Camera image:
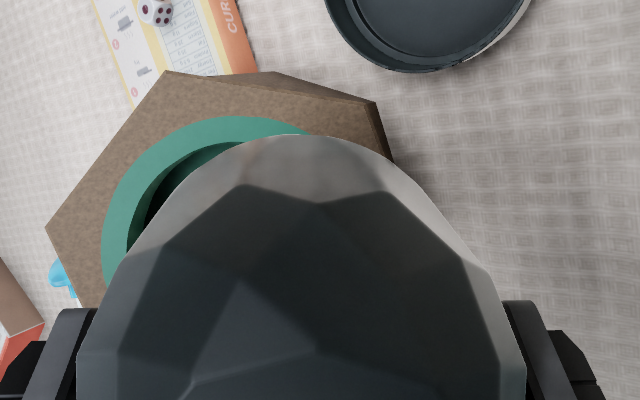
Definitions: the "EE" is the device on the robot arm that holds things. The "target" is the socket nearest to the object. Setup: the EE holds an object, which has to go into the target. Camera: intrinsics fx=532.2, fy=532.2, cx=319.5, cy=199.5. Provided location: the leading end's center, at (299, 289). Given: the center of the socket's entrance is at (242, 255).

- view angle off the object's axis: 25°
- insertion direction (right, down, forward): [-0.05, -0.14, 0.99]
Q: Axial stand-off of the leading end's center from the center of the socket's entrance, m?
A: Unclear from nearly end-on: roughly 0.041 to 0.061 m. A side view would settle it.
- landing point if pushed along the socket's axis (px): (297, 237)
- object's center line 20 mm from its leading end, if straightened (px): (301, 319)
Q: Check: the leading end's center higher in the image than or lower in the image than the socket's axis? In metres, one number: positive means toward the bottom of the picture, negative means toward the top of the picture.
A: -0.006
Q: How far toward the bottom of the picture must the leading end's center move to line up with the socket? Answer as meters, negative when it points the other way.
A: 0.006
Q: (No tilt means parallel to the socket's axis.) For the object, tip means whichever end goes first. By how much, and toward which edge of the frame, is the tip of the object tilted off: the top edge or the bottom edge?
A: 7° toward the top edge
